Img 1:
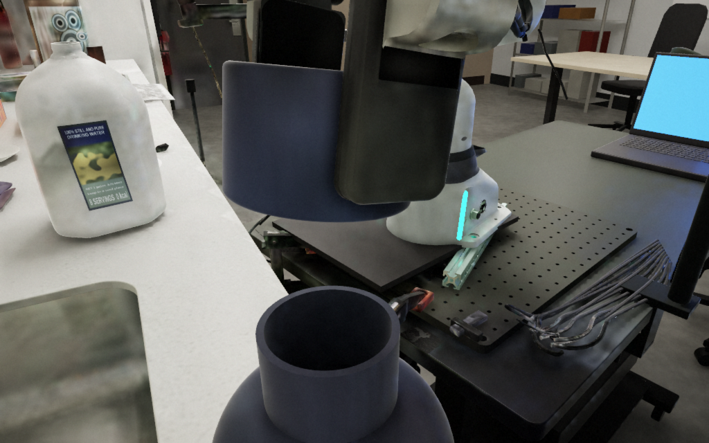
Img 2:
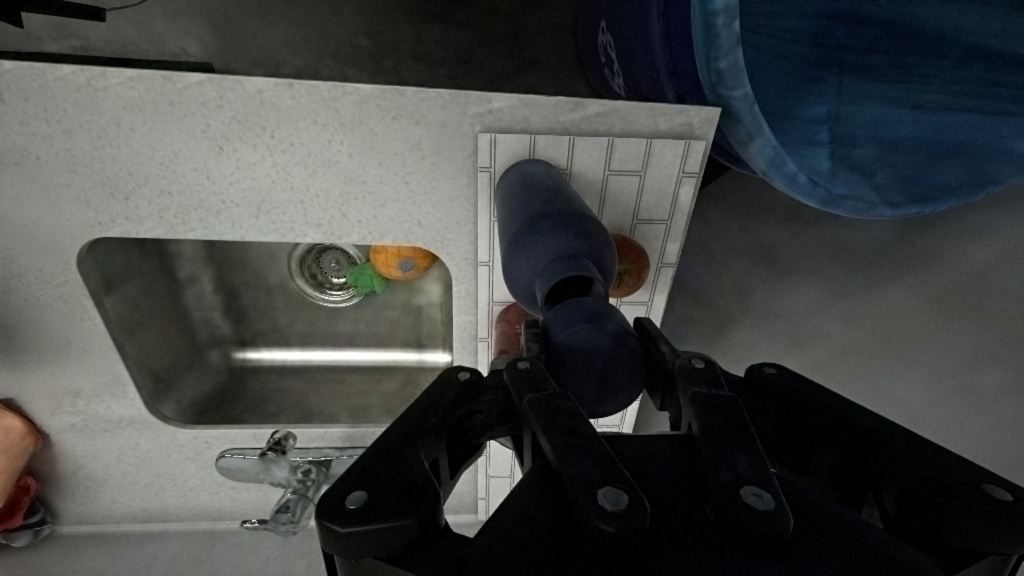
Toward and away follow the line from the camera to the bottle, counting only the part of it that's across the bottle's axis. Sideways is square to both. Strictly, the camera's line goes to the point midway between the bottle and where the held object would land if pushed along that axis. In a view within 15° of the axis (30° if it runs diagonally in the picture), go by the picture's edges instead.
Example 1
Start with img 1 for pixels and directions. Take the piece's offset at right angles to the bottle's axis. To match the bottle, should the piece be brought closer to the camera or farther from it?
Closer

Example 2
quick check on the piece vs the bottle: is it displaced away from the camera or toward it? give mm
away from the camera, 4 mm

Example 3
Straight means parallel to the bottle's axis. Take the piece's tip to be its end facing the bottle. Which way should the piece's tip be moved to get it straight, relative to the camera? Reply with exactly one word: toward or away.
away

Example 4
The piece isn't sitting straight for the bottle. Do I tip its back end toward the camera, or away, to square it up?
Toward

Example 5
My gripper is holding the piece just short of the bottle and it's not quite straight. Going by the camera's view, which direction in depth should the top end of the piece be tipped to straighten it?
Toward the camera

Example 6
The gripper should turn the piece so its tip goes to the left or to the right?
So the tip goes to the right.

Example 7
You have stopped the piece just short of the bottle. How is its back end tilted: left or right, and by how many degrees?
Right, 6°

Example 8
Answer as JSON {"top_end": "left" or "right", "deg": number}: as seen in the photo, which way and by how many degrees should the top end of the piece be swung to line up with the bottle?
{"top_end": "left", "deg": 6}

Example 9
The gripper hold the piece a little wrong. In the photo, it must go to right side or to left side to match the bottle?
Right side

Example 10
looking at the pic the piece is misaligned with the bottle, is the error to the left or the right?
to the left

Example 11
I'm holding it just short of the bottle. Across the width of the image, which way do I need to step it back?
To the right.
